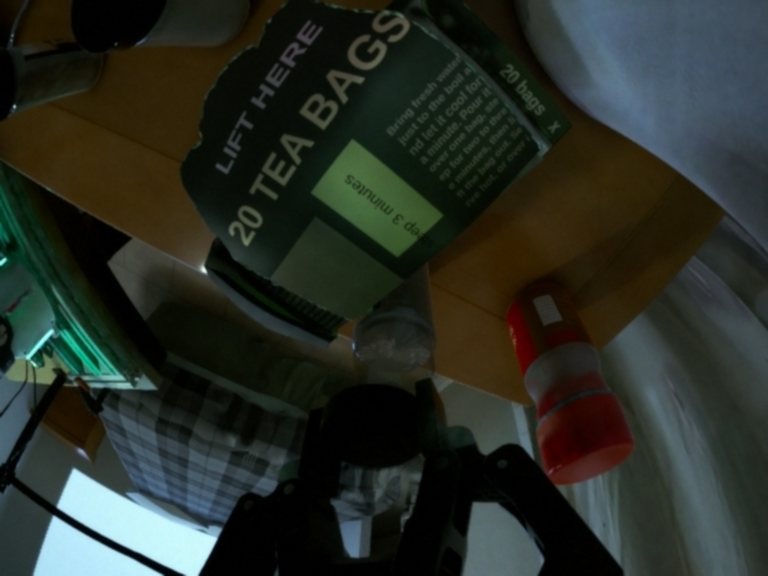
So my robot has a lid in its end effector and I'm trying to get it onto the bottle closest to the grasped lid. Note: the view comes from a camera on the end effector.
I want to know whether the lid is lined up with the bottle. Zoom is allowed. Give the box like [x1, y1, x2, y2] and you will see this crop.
[240, 280, 460, 500]
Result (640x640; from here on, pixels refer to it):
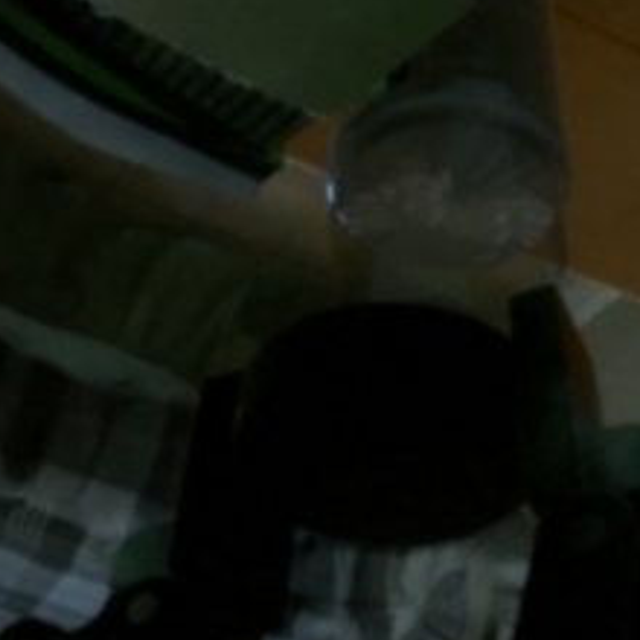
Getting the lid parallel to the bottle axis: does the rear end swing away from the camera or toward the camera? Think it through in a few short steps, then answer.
Leading end at [392, 405]
10 mm back along its center line: [390, 458]
If it were straight, that would be at [388, 463]
The difference has a component of 4.5 px toward the camera
At about 3.15 px/mm, that's 4.5 / 3.15 = 1.4 mm
Its rear end leans asin(1.4 / 10) = 8° that way, so its leading end points away from the camera
Answer: away
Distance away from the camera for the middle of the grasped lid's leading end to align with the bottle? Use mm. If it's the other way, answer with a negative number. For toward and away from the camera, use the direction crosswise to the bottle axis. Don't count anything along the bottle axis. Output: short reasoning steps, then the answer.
Leading end at [392, 405], bottle at [448, 203]
Gap along the axis ≈ 37.0 mm
Pushed straight on, it lands at [404, 224]
Its miss has a component of 22.9 px away from the camera
Scale that way ≈ 3.89 px/mm
Offset = 22.9 / 3.89 = 5.9 mm
Answer: -5.9
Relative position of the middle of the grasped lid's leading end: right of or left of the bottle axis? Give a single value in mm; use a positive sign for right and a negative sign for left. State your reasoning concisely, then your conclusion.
Leading end at [392, 405], bottle at [448, 203]
Gap along the axis ≈ 37.0 mm
Pushed straight on, it lands at [404, 224]
Its miss has a component of 43.2 px left
Scale that way ≈ 5.81 px/mm
Offset = 43.2 / 5.81 = 7.4 mm
Answer: -7.4
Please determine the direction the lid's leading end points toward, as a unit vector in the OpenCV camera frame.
[0.00, -0.47, 0.88]
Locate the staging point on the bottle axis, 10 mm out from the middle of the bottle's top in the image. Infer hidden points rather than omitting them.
[447, 248]
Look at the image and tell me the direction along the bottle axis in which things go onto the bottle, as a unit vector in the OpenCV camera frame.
[0.04, -0.59, 0.80]
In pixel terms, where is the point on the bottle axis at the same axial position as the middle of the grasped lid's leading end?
[443, 387]
